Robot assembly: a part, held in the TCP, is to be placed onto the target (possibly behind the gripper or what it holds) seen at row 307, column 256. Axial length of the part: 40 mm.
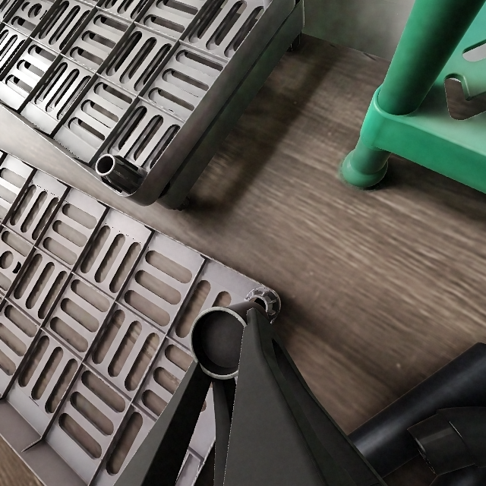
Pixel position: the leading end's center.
(250, 321)
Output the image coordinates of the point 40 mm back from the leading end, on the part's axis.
(219, 342)
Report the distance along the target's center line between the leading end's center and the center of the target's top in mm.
Unclear from nearly end-on: about 3 to 19 mm. A look from the side would settle it.
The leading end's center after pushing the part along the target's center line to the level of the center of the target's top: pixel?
(253, 319)
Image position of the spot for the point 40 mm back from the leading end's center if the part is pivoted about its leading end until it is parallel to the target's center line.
(229, 333)
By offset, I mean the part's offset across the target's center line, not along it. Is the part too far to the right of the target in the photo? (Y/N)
N
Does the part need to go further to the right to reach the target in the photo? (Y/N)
Y
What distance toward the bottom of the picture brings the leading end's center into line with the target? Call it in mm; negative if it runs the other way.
-7
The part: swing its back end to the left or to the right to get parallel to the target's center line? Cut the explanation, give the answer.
Right
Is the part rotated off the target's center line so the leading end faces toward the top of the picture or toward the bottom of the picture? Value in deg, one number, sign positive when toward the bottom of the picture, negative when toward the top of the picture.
-4.9
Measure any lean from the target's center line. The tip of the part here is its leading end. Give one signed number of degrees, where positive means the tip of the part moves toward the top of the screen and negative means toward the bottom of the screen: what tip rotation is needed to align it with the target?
-4.9
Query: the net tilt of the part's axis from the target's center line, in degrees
7.9°
